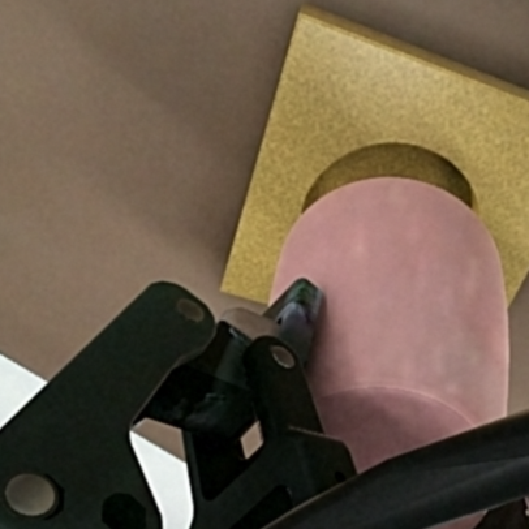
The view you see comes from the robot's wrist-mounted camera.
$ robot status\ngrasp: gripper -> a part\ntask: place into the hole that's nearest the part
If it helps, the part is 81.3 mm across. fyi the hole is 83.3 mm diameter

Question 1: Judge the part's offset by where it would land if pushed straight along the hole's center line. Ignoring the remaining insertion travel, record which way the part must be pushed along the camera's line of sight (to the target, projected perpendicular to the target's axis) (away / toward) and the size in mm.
Away, 11 mm
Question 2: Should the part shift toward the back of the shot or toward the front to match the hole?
Toward the back
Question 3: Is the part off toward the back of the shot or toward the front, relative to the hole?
Toward the front
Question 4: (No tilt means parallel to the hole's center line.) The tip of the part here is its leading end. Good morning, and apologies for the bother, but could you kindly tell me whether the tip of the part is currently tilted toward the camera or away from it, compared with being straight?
Away
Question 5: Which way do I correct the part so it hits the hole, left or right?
right
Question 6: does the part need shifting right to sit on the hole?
yes
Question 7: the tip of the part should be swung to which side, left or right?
left
